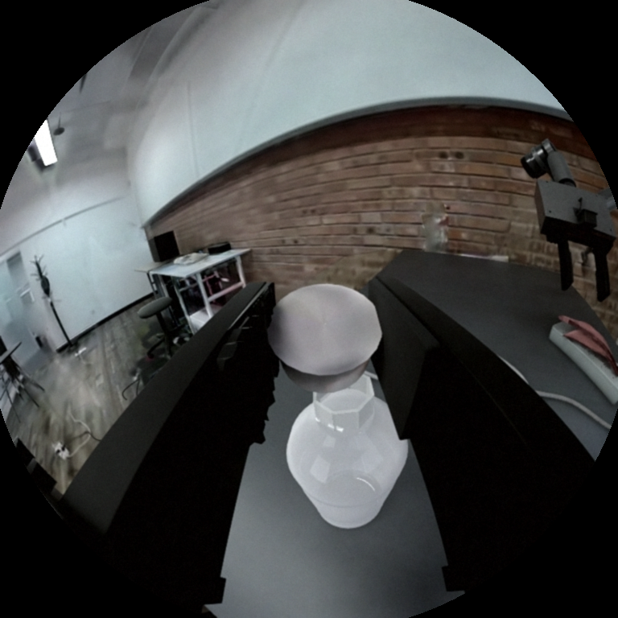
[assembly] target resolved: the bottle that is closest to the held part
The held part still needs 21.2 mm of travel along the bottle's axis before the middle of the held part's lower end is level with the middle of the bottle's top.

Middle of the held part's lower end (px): [324, 351]
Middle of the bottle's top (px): [342, 389]
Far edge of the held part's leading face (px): [322, 318]
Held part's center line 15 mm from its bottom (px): [324, 325]
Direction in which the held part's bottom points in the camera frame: [0.06, 0.68, 0.73]
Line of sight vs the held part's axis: 32 deg
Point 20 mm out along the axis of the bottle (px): [339, 352]
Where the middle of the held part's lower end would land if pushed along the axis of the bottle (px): [330, 391]
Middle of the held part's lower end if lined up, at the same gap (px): [339, 349]
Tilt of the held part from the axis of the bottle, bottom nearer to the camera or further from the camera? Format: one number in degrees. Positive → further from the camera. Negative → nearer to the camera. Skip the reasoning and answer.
20
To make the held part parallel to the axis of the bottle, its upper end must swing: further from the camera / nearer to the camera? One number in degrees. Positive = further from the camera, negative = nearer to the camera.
20
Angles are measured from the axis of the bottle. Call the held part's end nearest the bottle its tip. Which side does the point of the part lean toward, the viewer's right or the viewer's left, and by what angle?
The viewer's left, 5°
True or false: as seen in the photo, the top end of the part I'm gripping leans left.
False
